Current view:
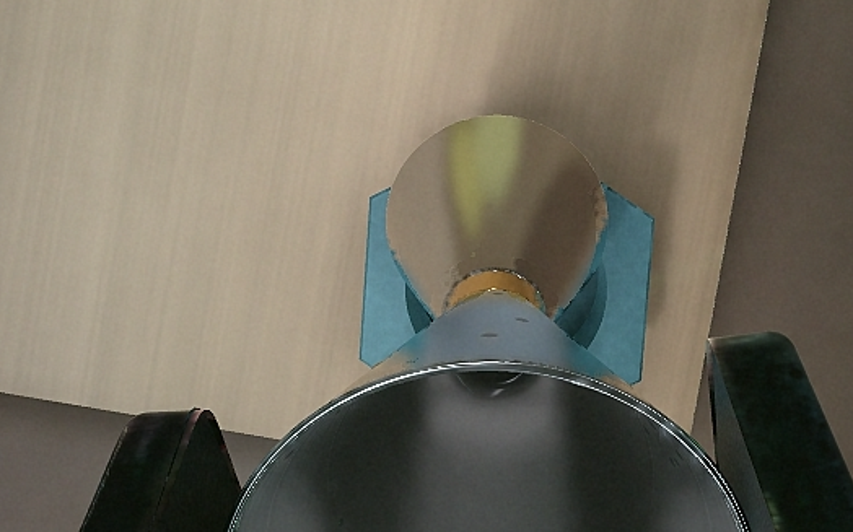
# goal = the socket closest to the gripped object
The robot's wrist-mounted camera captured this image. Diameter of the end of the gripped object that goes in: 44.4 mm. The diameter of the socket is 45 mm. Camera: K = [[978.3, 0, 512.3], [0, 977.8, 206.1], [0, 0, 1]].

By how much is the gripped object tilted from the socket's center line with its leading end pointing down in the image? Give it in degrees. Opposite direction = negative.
-13

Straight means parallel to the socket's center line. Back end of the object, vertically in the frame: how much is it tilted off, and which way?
13°, down

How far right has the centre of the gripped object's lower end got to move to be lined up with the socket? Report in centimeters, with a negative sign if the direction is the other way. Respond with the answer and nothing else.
0.1

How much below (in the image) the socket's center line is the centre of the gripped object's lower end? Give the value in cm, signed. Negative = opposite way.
-1.6

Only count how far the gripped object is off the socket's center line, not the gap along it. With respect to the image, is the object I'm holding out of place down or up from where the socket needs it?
up

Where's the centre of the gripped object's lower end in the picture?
[496, 224]

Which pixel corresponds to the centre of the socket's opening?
[505, 289]

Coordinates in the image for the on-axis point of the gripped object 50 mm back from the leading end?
[494, 320]

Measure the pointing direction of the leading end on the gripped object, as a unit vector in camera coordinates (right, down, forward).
[-0.01, -0.27, 0.96]

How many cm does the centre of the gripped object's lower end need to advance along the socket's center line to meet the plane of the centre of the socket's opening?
Hard to tell from nearly end-on: about 0.2 to 2.5 cm. A look from the side would settle it.

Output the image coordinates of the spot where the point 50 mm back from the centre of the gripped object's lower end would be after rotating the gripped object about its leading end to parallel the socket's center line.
[487, 249]

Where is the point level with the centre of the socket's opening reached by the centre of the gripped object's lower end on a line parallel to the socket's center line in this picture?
[499, 217]
